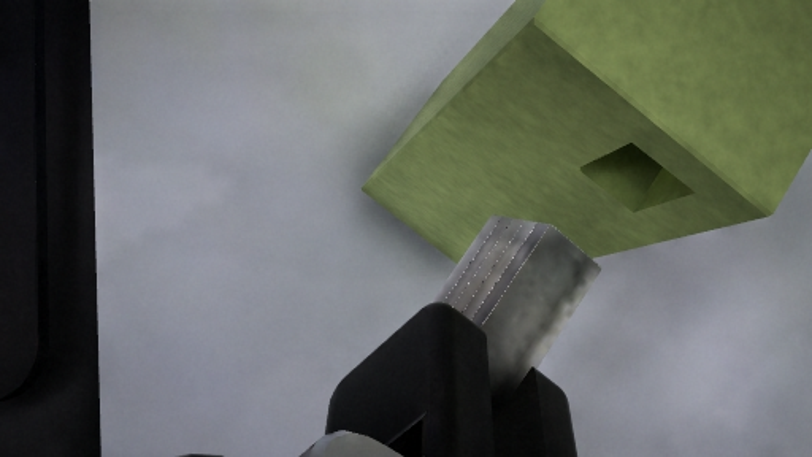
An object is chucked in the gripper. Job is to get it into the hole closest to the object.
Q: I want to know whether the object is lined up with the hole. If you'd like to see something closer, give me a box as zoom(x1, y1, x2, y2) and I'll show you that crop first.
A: zoom(392, 0, 812, 420)
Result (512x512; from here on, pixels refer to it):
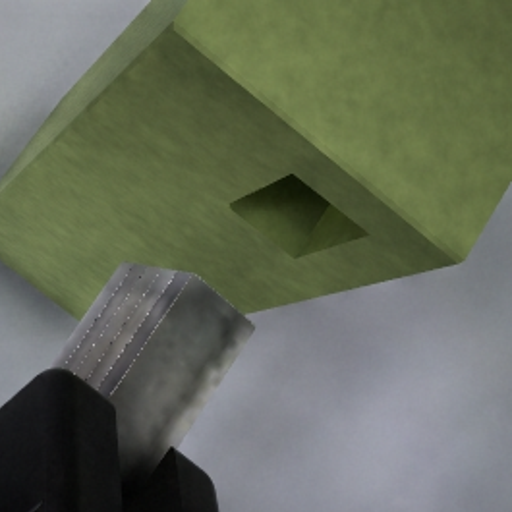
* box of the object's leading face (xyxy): [123, 258, 258, 324]
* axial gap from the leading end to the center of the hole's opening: 14.2 mm
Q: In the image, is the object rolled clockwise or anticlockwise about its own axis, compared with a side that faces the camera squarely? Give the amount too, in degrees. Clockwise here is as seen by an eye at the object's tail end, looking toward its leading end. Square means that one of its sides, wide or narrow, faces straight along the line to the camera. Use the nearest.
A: clockwise, 30 degrees
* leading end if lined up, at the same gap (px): [229, 317]
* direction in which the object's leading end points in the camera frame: [0.57, -0.80, 0.17]
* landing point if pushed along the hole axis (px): [253, 192]
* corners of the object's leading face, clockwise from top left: [123, 258], [197, 269], [258, 324], [179, 307]
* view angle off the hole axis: 64 degrees
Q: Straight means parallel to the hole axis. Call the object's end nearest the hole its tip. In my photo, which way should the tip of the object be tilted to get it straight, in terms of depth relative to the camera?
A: Away from the camera
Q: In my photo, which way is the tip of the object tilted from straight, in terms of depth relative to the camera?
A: Toward the camera
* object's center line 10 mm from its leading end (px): [138, 364]
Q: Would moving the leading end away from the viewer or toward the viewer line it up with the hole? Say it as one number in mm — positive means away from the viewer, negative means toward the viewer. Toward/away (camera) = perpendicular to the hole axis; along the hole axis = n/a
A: +0.4
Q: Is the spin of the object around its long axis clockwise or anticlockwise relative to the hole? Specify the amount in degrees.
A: clockwise, 15 degrees
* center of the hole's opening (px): [293, 219]
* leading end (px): [187, 289]
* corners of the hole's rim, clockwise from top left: [225, 205], [293, 172], [370, 234], [293, 259]
